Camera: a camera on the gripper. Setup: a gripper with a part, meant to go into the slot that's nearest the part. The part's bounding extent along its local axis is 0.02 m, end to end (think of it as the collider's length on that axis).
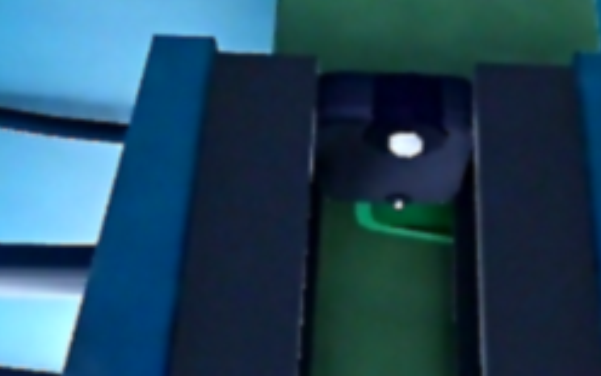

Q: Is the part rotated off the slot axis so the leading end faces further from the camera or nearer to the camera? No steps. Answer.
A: Further
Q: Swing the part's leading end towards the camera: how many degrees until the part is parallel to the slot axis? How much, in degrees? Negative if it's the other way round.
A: 5
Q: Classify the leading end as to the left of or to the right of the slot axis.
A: Left
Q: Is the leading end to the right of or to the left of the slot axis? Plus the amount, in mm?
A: Left, 6.0 mm
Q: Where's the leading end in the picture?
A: (387, 187)
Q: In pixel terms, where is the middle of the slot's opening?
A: (448, 206)
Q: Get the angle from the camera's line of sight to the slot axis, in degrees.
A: 26°
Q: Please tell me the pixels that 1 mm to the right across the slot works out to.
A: 10.5
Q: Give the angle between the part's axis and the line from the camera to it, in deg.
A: 22°
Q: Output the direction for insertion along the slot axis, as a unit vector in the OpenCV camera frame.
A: [-0.14, 0.50, 0.86]
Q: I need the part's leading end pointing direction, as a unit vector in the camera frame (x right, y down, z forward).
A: [-0.10, 0.42, 0.90]
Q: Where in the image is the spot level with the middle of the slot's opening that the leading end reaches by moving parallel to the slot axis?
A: (385, 200)
